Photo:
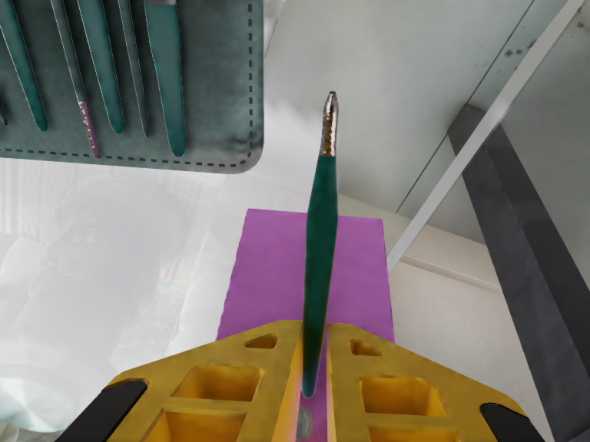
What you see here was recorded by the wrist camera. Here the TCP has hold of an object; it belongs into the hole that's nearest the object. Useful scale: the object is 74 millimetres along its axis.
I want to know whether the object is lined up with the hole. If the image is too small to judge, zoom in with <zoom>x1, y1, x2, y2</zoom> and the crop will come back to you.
<zoom>200, 282, 360, 442</zoom>
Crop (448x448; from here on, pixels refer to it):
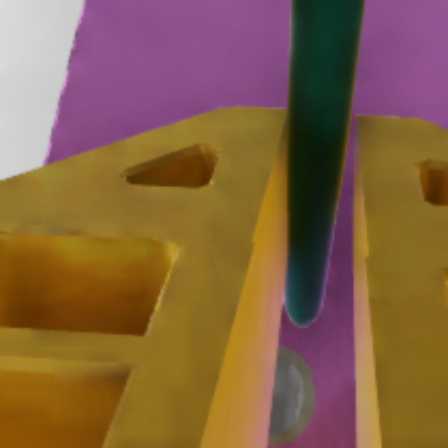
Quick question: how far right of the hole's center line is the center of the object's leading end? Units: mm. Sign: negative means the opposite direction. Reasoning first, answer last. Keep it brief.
Leading end at [301, 320], hole at [250, 390]
Gap along the axis ≈ 8.1 mm
Pushed straight in, it lands at [296, 372]
Its miss has a component of 44.3 px right
Scale that way ≈ 11.91 px/mm
Offset = 44.3 / 11.91 = 3.7 mm
So: 3.7
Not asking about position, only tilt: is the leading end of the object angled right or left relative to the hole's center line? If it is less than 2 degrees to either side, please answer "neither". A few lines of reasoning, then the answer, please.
Leading end at [301, 320]
30 mm back along its center line: [322, 84]
If it were straight, that would be at [329, 75]
The difference has a component of 6.4 px left
At about 15.0 px/mm, that's 6.4 / 15.0 = 0.4 mm
Its tail end leans asin(0.4 / 30) = 1° that way, so its leading end points right
So: neither
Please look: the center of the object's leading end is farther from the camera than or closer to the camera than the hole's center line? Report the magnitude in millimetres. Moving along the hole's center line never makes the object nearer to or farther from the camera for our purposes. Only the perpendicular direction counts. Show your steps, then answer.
Leading end at [301, 320], hole at [250, 390]
Gap along the axis ≈ 8.1 mm
Pushed straight in, it lands at [296, 372]
Its miss has a component of 23.2 px farther from the camera
Scale that way ≈ 11.21 px/mm
Offset = 23.2 / 11.21 = 2.1 mm
So: 2.1 mm farther
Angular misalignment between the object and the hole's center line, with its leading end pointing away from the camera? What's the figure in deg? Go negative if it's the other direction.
2
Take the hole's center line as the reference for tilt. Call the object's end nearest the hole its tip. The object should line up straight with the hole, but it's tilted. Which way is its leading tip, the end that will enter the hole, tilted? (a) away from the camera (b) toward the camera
a
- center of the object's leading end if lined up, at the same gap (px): [253, 338]
